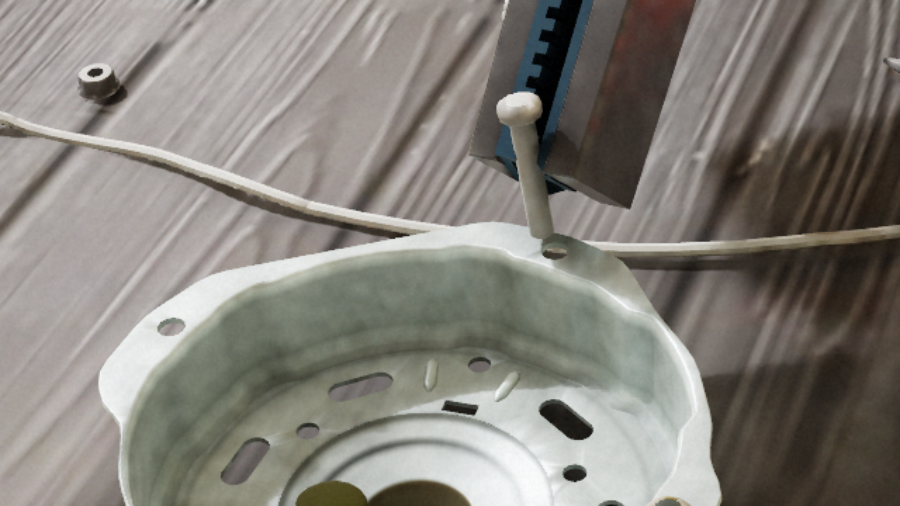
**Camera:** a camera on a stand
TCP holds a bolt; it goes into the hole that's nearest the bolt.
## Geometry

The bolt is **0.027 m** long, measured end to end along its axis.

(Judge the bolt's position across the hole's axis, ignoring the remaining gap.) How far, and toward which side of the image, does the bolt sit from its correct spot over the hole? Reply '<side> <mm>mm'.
left 2.0mm
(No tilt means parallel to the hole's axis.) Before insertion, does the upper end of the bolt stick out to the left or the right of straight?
left
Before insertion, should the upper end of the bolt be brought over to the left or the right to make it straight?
right
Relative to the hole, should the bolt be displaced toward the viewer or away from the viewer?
Toward the viewer
